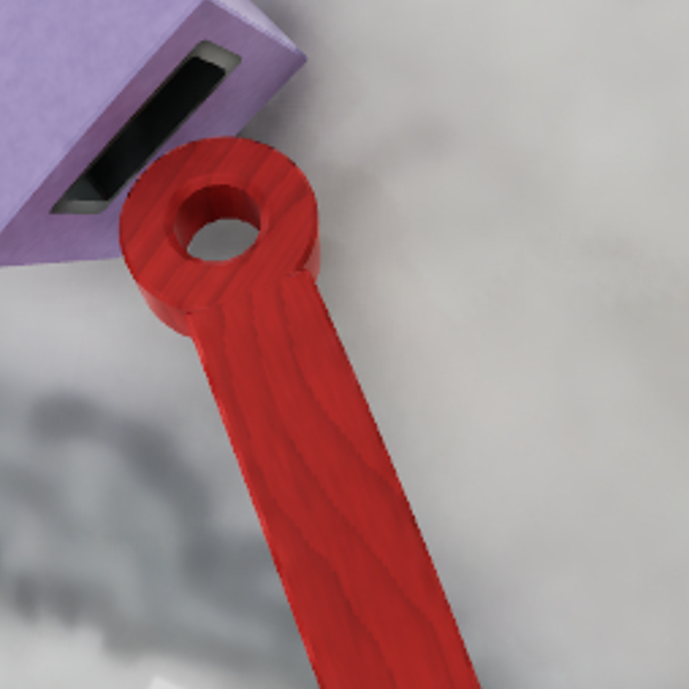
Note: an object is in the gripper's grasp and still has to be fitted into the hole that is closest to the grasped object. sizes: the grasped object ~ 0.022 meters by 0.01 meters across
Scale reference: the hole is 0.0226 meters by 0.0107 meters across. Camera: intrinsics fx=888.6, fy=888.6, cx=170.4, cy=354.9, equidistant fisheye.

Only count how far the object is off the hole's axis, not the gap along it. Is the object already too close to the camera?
No
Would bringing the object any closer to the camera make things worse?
No
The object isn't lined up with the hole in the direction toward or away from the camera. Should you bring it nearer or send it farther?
Nearer
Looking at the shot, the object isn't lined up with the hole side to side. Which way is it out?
Right
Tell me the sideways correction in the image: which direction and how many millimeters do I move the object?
Left, 1.4 mm
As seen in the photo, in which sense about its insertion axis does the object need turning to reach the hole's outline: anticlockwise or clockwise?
anticlockwise
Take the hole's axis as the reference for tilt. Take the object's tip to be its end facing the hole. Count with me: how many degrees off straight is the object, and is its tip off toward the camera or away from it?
15.8 degrees, away from the camera.
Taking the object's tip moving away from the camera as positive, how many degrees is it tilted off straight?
15.8°
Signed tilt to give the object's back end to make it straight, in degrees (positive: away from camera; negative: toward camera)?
+15.8°
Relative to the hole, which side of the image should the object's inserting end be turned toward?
Left
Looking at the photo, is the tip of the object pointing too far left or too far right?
It's pointing too far right.
